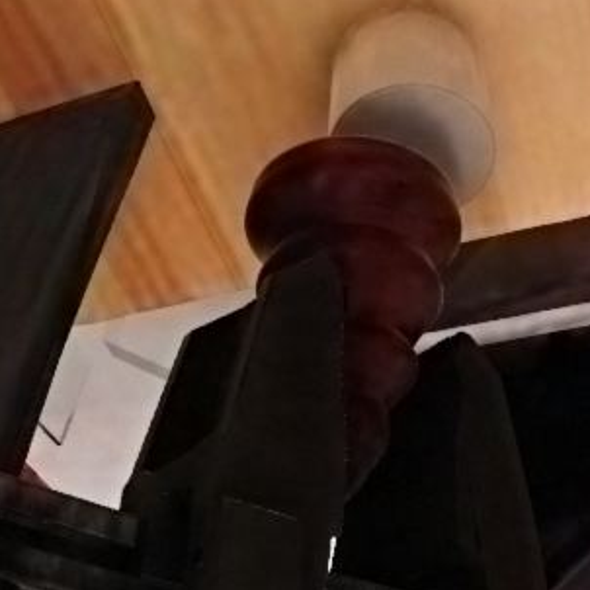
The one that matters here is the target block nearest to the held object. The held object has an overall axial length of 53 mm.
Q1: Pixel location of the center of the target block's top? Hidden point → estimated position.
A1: [412, 157]
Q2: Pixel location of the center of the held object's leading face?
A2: [355, 190]
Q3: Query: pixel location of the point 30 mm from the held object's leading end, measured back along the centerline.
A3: [345, 357]
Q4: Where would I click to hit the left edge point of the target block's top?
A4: [326, 158]
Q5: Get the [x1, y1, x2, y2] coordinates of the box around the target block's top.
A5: [326, 83, 496, 223]
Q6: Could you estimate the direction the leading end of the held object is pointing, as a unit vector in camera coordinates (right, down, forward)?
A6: [0.04, -0.86, 0.51]
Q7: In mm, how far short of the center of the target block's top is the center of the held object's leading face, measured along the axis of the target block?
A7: 10 mm
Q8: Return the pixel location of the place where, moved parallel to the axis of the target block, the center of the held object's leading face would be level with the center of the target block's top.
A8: [356, 153]
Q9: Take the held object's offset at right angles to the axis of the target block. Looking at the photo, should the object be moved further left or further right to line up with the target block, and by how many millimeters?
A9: Further right, 9 mm
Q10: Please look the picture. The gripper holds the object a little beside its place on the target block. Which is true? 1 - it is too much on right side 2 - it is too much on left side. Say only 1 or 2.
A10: 2
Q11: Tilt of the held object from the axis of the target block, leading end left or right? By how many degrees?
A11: right, 2.1°
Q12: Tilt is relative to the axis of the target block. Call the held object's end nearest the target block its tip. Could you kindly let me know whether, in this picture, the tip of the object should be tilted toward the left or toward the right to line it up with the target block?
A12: The tip should be tilted toward the left.
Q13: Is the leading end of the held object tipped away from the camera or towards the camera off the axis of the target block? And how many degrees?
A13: towards, 15.0°
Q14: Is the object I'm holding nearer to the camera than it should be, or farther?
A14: It's nearer than it should be.
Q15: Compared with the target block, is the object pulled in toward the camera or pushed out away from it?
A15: Pulled in
